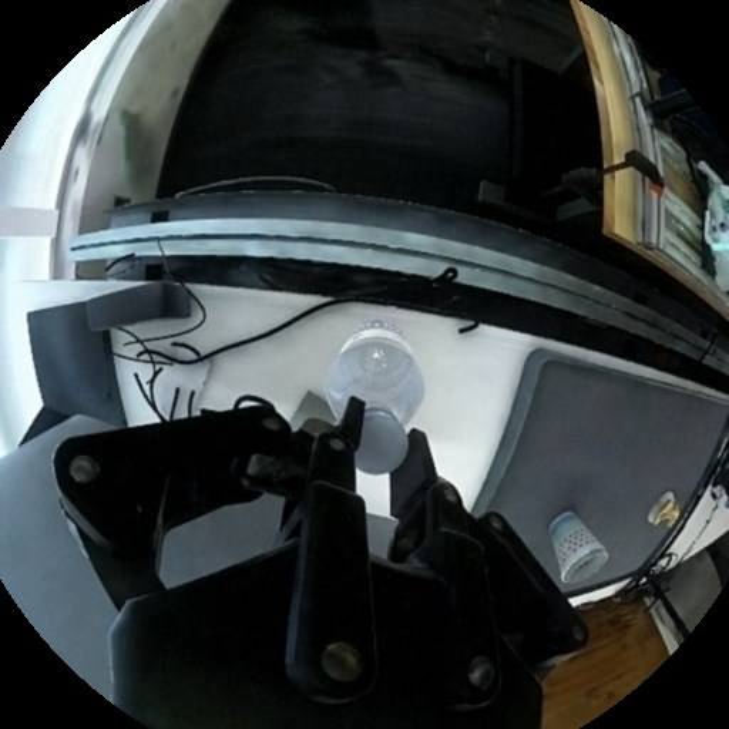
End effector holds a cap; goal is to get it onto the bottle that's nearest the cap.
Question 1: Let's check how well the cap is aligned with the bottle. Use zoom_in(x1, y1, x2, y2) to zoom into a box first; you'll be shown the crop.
zoom_in(300, 350, 450, 500)
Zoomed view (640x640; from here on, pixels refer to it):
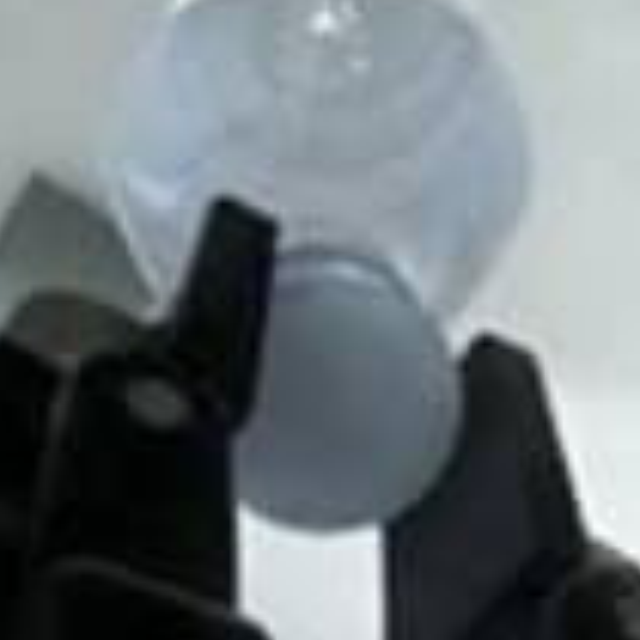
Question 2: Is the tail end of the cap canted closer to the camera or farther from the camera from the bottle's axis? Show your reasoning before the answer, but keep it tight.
Leading end at [310, 371]
10 mm back along its center line: [323, 395]
If it were straight, that would be at [307, 421]
The difference has a component of 24.3 px closer to the camera
At about 8.57 px/mm, that's 24.3 / 8.57 = 2.8 mm
Its tail end leans asin(2.8 / 10) = 16° that way, so its leading end points farther from the camera
=> closer
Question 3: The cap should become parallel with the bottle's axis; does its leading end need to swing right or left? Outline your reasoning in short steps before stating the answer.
Leading end at [310, 371]
10 mm back along its center line: [323, 395]
If it were straight, that would be at [307, 421]
The difference has a component of 14.6 px right
At about 10.17 px/mm, that's 14.6 / 10.17 = 1.4 mm
Its tail end leans asin(1.4 / 10) = 8° that way, so its leading end points left
=> right
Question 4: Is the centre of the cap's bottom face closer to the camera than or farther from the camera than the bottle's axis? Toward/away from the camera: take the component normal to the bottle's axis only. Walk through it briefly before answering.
Leading end at [310, 371], bottle at [315, 261]
Gap along the axis ≈ 31.6 mm
Pushed straight on, it lands at [317, 250]
Its miss has a component of 11.5 px closer to the camera
Scale that way ≈ 7.02 px/mm
Offset = 11.5 / 7.02 = 1.6 mm
=> closer
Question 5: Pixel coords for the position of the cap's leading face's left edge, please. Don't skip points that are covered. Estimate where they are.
[180, 367]
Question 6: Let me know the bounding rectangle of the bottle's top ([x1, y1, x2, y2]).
[224, 176, 406, 341]
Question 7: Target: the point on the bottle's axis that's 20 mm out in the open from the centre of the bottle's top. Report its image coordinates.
[310, 334]
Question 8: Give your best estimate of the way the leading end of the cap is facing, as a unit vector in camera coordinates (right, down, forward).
[-0.10, 0.01, 0.99]
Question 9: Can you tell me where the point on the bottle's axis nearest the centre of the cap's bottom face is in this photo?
[307, 384]
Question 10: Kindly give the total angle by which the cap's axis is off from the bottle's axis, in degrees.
19 degrees
